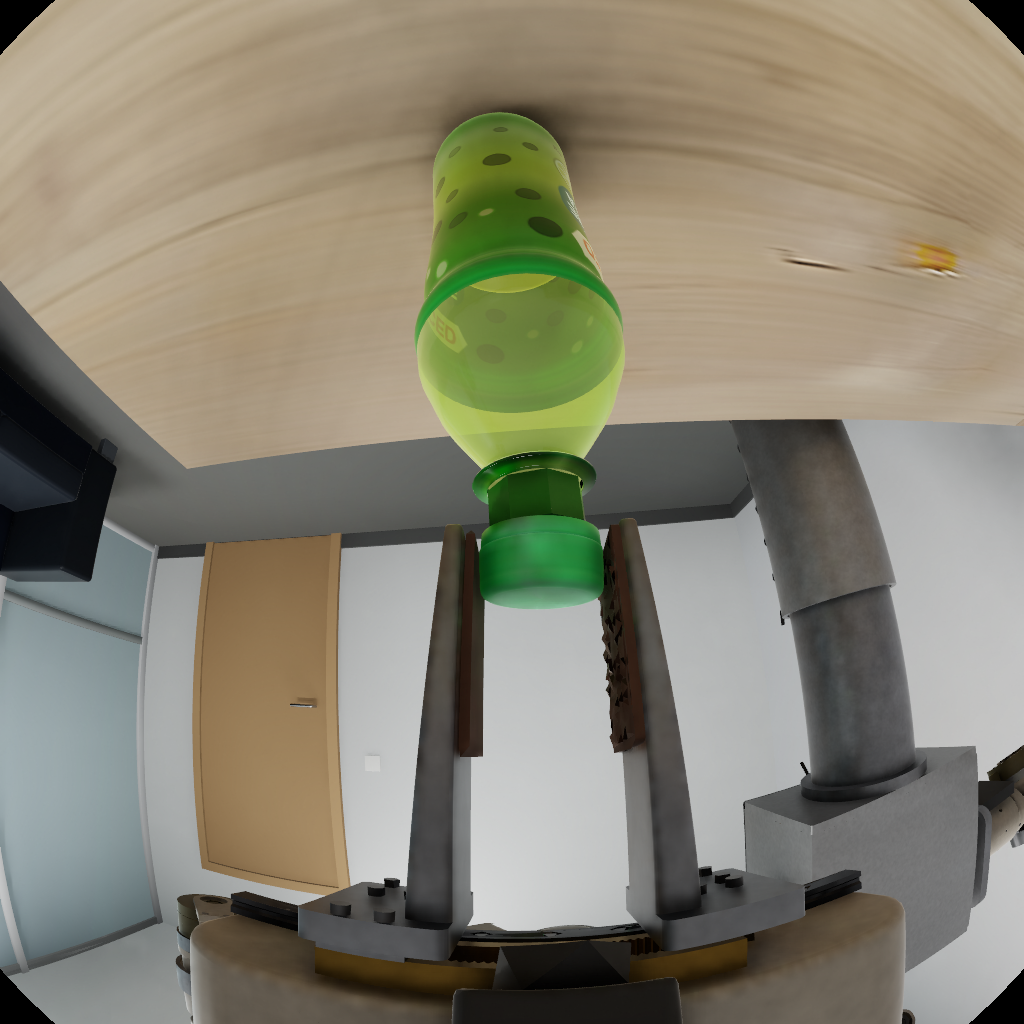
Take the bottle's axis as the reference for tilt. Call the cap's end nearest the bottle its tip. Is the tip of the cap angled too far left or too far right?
Too far right

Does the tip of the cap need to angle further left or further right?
Further left

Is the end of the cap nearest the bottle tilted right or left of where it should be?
right
